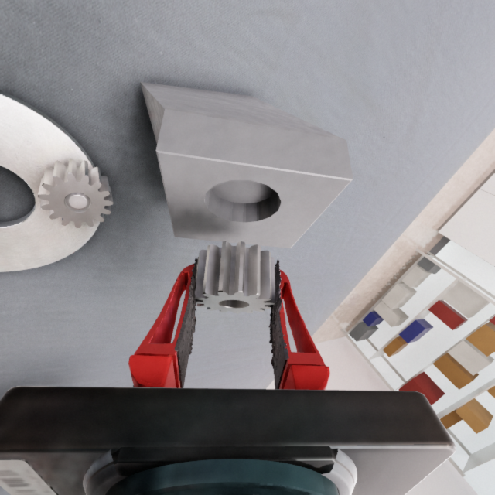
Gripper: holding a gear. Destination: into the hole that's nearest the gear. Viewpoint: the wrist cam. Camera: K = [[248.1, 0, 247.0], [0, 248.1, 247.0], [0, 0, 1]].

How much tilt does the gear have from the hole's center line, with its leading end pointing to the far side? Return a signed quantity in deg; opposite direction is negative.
5
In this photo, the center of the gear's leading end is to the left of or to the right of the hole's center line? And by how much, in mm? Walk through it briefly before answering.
Leading end at (236, 259), hole at (242, 204)
Gap along the axis ≈ 34.7 mm
Pushed straight in, it lands at (238, 206)
Its miss has a component of 3.8 px left
Scale that way ≈ 1.64 px/mm
Offset = 3.8 / 1.64 = 2.3 mm
So: left, 2.3 mm
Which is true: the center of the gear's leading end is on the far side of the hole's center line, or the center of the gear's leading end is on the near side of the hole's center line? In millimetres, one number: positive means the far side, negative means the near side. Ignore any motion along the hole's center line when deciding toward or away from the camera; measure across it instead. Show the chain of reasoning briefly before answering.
Leading end at (236, 259), hole at (242, 204)
Gap along the axis ≈ 34.7 mm
Pushed straight in, it lands at (238, 206)
Its miss has a component of 2.3 px to the far side
Scale that way ≈ 0.89 px/mm
Offset = 2.3 / 0.89 = 2.6 mm
So: 2.6
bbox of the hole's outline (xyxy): [204, 180, 280, 222]
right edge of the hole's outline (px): (280, 205)
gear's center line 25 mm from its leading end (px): (233, 303)
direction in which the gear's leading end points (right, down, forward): [0.03, -0.88, 0.47]
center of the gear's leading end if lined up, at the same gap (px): (240, 257)
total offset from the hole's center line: 3.4 mm
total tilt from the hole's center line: 5°
